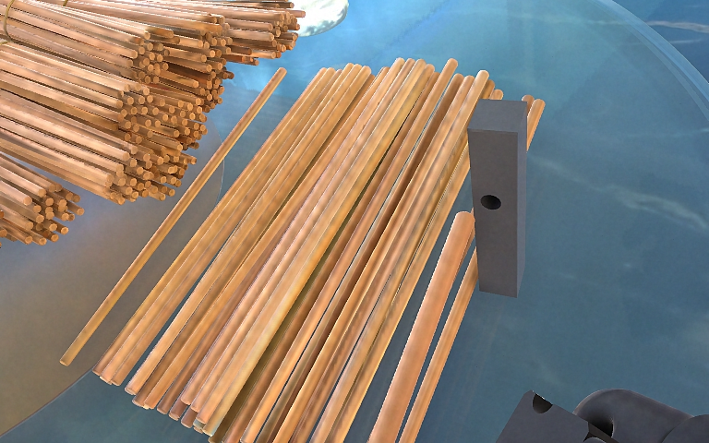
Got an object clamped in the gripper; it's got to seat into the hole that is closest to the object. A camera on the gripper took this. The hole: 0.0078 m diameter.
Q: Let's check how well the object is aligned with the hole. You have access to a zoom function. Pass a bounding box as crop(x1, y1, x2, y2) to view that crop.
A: crop(390, 160, 540, 310)
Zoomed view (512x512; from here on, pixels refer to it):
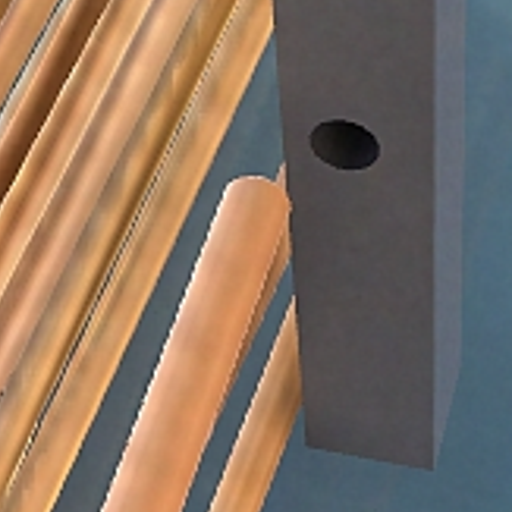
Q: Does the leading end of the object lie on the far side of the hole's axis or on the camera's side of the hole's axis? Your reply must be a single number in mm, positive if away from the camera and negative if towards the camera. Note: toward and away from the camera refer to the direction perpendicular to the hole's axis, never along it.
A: -3
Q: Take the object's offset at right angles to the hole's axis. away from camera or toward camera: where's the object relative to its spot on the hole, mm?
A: toward camera, 3 mm
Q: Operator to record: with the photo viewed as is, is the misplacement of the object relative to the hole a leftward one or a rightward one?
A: Leftward
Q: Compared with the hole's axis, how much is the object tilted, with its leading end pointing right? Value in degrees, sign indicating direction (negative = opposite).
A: +1
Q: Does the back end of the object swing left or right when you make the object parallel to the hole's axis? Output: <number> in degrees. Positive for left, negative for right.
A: -1
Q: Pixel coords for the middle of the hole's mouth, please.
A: (344, 145)
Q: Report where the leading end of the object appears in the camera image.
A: (258, 197)
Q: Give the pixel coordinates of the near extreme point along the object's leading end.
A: (265, 175)
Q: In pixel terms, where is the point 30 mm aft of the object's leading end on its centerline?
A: (177, 413)
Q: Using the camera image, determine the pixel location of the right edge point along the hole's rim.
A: (379, 156)
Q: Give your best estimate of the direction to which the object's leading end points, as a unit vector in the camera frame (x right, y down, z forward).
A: [0.38, -0.71, 0.59]
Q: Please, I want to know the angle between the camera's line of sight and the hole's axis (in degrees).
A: 47 degrees
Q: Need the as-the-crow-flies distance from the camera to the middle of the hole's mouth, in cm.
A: 22.1 cm
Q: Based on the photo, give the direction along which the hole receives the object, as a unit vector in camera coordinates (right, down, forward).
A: [0.37, -0.72, 0.59]
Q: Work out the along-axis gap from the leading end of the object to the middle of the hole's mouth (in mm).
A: 13 mm
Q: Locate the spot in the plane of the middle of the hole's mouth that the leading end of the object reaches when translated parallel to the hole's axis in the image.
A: (289, 111)
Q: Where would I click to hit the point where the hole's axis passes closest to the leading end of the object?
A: (316, 232)
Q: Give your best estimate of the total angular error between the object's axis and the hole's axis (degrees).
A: 1 degree
